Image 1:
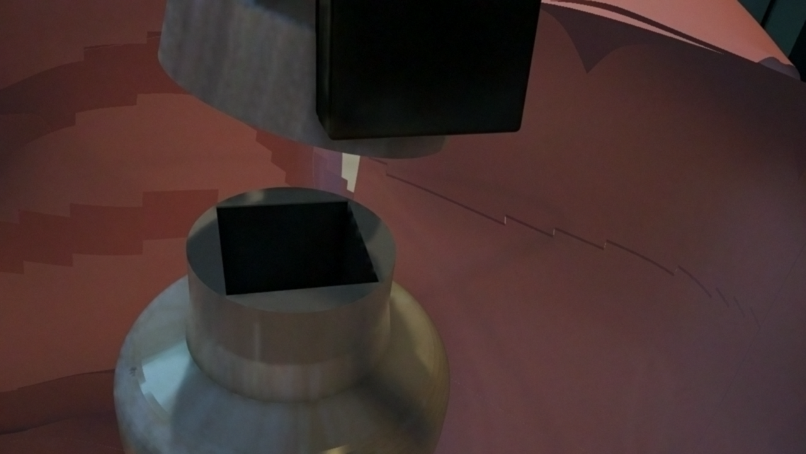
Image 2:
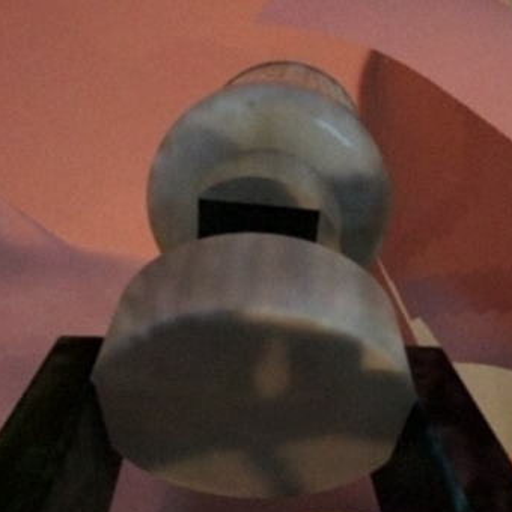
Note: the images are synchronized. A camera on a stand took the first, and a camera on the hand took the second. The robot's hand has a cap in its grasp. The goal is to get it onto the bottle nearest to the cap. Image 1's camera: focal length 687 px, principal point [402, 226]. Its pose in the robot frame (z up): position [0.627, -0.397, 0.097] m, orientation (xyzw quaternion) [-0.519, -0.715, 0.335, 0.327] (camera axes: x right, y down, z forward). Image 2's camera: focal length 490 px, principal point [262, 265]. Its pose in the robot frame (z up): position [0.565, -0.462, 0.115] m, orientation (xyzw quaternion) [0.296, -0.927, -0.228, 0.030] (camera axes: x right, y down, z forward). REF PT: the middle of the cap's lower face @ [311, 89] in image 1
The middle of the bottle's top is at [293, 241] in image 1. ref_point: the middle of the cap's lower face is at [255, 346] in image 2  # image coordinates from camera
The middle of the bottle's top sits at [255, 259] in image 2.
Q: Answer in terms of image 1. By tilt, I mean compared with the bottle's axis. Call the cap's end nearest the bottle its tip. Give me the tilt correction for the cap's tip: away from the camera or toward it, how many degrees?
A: Away from the camera, 6°
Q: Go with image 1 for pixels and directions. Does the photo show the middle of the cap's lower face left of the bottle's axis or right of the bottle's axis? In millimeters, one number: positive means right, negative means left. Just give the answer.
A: 2
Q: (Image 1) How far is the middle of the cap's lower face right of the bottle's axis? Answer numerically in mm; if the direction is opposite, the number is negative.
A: 2
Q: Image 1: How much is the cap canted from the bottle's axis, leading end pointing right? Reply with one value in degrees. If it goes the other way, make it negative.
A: -13
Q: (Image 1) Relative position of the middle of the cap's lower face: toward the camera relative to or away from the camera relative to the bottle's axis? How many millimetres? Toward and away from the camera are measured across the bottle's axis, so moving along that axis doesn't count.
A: Away, 3 mm
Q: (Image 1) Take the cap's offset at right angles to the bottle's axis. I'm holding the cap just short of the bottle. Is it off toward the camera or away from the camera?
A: It's off away from the camera.
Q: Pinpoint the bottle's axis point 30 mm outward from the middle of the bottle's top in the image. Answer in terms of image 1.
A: [300, 45]
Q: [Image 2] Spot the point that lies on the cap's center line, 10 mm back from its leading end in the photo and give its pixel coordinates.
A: [252, 408]
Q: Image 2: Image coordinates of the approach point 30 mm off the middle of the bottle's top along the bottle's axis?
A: [233, 363]
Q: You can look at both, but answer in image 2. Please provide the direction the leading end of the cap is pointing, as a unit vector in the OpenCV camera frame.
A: [0.03, -0.64, 0.77]
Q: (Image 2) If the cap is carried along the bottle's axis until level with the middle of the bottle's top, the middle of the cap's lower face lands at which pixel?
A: [267, 271]
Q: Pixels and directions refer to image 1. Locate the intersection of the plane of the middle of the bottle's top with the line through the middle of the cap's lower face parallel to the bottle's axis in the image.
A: [304, 231]
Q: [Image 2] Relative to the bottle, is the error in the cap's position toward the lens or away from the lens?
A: Away from the lens
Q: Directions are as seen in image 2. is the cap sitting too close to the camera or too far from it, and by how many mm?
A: too far from the camera, 2 mm
